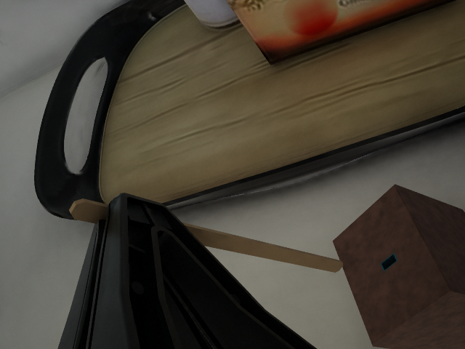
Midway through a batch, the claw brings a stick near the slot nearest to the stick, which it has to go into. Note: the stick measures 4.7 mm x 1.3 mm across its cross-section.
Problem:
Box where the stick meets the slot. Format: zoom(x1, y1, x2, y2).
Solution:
zoom(260, 179, 430, 349)
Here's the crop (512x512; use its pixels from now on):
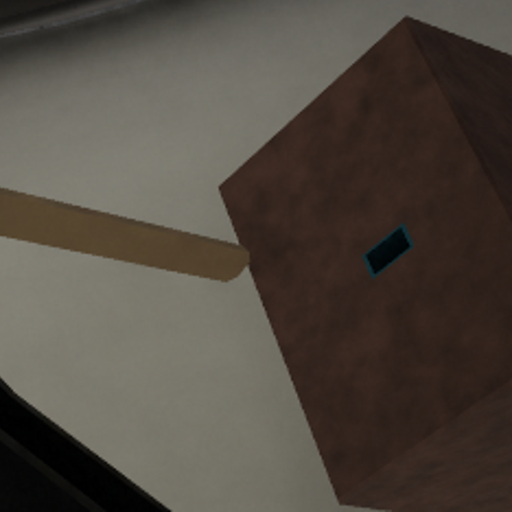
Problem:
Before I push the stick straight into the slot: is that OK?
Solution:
Not yet. Swing the stick's back end 16° further from the camera, pivoting on its leading end. Turn it 18° clockwise, as seen from its back end. Move the stick 6 mm toward the top of the picture and 3 mm nearer to the camera. Then guide it straight in.
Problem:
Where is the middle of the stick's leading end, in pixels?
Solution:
[240, 265]
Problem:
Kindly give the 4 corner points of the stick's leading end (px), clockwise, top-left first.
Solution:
[248, 246], [255, 253], [232, 283], [225, 276]
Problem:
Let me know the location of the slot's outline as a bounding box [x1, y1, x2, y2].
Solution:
[365, 227, 410, 274]
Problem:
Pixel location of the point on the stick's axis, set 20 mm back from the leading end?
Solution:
[147, 244]
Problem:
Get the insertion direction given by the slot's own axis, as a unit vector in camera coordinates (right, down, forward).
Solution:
[0.83, 0.26, 0.48]
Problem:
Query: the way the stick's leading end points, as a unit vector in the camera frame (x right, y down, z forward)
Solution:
[0.67, 0.24, 0.70]
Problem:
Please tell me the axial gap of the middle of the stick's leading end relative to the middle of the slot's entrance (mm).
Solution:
20
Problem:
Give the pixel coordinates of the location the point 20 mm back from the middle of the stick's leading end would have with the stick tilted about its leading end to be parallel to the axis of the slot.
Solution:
[113, 234]
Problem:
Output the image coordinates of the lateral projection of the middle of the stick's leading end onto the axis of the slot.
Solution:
[271, 220]
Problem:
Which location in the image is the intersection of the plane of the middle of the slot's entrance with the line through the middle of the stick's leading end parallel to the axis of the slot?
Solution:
[357, 293]
